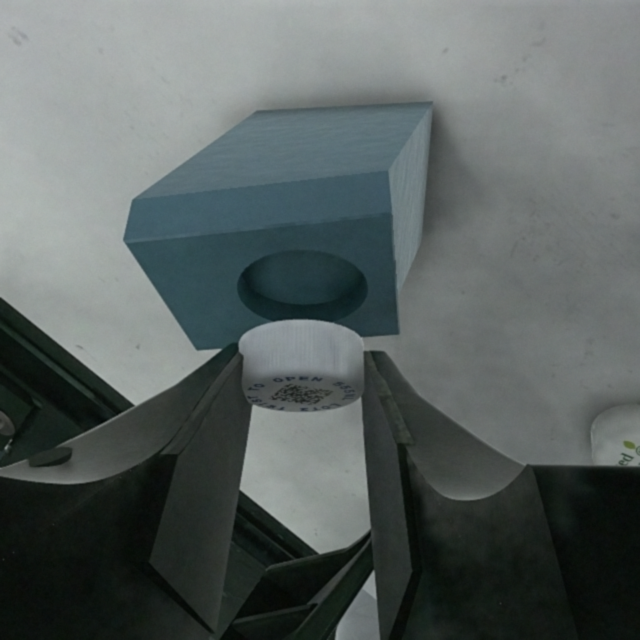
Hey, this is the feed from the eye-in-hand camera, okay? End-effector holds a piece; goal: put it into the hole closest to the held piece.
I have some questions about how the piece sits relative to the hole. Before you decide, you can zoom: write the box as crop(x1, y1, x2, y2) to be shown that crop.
crop(160, 140, 460, 440)
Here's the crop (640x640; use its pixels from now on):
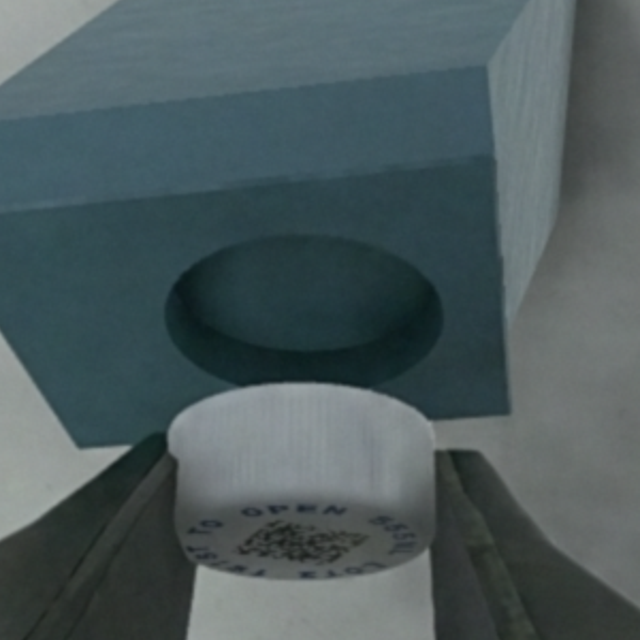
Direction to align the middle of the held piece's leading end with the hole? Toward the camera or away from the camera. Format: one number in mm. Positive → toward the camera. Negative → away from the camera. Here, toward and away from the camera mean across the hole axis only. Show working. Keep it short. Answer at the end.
Leading end at (301, 439), hole at (304, 322)
Gap along the axis ≈ 19.0 mm
Pushed straight in, it lands at (303, 304)
Its miss has a component of 18.0 px toward the camera
Scale that way ≈ 4.72 px/mm
Offset = 18.0 / 4.72 = 3.8 mm
So: -3.8
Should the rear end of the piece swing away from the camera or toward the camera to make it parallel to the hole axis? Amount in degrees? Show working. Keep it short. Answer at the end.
Leading end at (301, 439)
10 mm back along its center line: (300, 522)
If it were straight, that would be at (300, 518)
The difference has a component of 4.8 px away from the camera
At about 4.03 px/mm, that's 4.8 / 4.03 = 1.2 mm
Its rear end leans asin(1.2 / 10) = 7° that way, so its leading end points toward the camera
So: toward, 7°
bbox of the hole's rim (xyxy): [164, 234, 443, 396]
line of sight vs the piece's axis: 67°
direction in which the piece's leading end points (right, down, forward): [-0.01, -0.90, 0.43]
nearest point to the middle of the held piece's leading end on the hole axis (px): (302, 455)
